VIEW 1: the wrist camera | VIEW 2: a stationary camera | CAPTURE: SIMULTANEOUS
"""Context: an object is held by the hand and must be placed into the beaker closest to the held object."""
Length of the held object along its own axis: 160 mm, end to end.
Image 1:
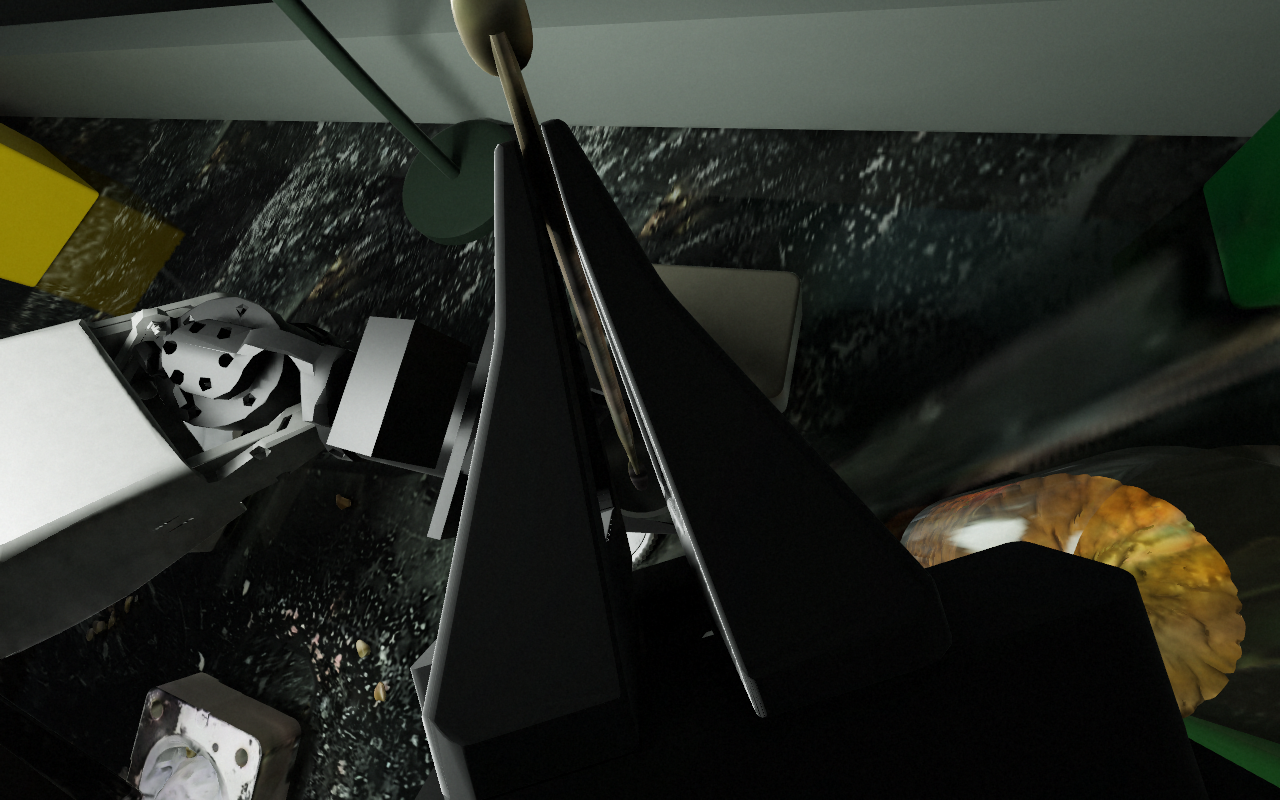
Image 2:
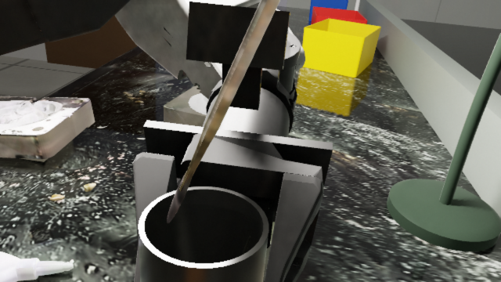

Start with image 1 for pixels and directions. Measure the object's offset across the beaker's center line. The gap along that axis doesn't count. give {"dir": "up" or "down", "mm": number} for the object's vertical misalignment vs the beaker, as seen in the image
{"dir": "down", "mm": 12.0}

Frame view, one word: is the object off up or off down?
down

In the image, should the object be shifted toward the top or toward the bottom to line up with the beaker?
Toward the top

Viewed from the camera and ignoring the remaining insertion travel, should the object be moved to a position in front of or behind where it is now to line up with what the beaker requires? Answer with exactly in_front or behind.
behind

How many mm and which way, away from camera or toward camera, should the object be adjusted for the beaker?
5.7 mm away from the camera.

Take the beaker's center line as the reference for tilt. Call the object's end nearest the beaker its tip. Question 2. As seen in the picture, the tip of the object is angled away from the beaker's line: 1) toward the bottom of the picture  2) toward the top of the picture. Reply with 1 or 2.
1

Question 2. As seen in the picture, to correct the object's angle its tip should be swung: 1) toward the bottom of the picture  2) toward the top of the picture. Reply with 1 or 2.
2

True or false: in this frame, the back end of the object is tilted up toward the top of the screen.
True
